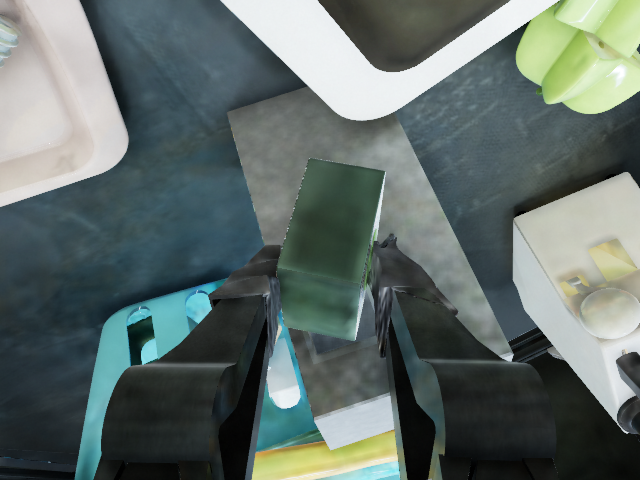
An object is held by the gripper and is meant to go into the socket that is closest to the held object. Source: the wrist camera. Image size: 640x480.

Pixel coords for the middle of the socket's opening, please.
[333, 290]
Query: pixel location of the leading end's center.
[332, 281]
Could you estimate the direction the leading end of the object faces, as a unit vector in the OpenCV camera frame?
[0.01, 0.52, 0.86]
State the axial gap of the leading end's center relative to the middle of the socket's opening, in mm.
5.3 mm
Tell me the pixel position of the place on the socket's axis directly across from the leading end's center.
[331, 282]
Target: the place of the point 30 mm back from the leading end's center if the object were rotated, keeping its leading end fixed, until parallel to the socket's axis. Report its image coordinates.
[318, 231]
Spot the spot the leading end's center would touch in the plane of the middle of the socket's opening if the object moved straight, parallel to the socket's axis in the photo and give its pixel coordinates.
[334, 289]
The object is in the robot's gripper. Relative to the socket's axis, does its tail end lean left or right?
Right
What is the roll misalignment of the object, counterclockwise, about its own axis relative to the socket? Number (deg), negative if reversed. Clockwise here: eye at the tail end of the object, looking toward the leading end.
-29
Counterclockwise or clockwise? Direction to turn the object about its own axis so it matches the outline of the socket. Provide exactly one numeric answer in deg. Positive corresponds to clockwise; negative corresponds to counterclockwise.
-29
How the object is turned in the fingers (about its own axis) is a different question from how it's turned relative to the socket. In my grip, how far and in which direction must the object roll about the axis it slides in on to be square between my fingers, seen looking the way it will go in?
12° counterclockwise
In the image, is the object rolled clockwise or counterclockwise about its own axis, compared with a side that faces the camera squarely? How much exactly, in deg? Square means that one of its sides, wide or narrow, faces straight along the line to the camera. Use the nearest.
Clockwise, 11 degrees
